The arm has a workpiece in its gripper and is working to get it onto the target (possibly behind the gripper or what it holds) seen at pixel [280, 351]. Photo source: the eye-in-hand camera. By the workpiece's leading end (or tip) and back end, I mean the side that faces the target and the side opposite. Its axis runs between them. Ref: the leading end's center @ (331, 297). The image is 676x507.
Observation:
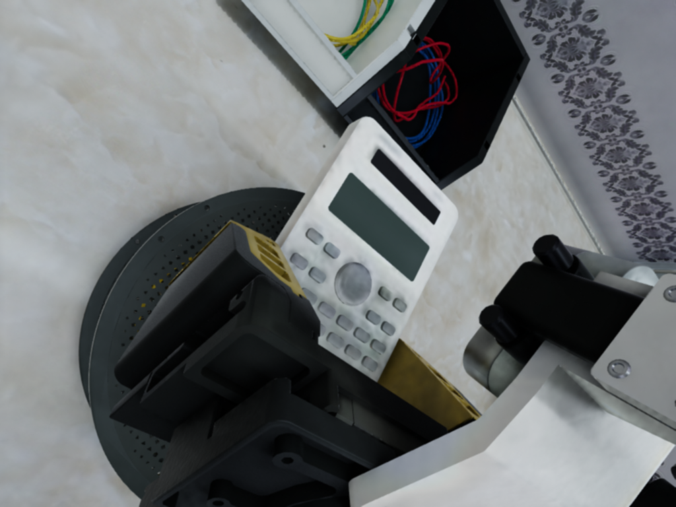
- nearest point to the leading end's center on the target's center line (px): (342, 376)
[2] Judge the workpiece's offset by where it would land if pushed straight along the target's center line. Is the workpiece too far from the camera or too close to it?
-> Too close to the camera, by 19.7 mm.
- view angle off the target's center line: 31°
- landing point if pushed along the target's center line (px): (270, 287)
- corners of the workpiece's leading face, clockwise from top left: (352, 117), (446, 214), (307, 495), (150, 427)
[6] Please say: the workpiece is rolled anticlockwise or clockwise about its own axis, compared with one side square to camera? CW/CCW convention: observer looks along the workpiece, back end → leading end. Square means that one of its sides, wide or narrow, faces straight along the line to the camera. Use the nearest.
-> clockwise
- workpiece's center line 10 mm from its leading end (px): (342, 298)
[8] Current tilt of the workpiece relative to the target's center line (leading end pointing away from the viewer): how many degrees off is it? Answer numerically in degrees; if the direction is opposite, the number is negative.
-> +5
